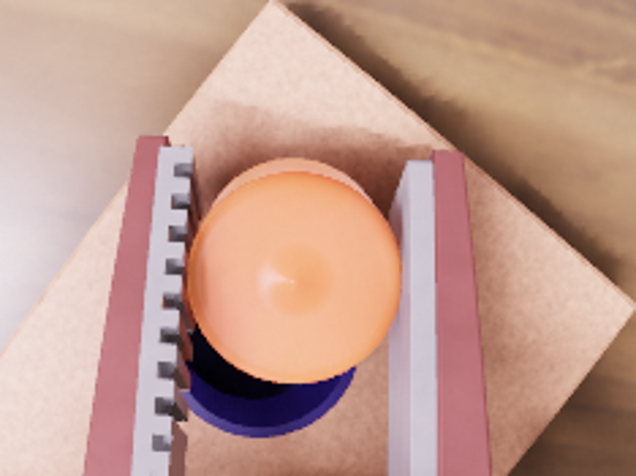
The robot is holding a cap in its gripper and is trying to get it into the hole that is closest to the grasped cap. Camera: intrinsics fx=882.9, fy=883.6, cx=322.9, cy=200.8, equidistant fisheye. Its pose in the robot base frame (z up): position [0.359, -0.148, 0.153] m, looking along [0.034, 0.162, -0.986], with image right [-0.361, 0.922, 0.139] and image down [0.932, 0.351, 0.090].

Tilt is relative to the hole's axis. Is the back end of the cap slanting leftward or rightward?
It slants leftward.

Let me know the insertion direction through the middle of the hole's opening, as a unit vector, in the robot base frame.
[0.00, 0.00, -1.00]

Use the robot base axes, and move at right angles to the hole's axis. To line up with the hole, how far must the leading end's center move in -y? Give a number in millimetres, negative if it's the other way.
-1.5

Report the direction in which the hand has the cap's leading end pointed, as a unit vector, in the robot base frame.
[-0.05, 0.08, -1.00]

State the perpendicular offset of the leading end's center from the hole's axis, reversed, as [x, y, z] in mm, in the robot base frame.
[16.2, 1.5, 0.0]

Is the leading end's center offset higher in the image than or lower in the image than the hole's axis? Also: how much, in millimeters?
higher, 15.6 mm

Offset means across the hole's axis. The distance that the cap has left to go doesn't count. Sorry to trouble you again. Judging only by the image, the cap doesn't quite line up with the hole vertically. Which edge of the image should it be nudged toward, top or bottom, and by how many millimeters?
Bottom, 15.6 mm

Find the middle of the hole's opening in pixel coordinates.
[262, 344]

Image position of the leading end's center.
[293, 249]

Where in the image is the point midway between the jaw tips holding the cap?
[297, 179]

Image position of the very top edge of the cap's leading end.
[292, 158]

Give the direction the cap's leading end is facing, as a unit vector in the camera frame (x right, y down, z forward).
[-0.04, -0.10, 0.99]

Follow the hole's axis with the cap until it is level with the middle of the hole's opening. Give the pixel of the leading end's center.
[289, 245]
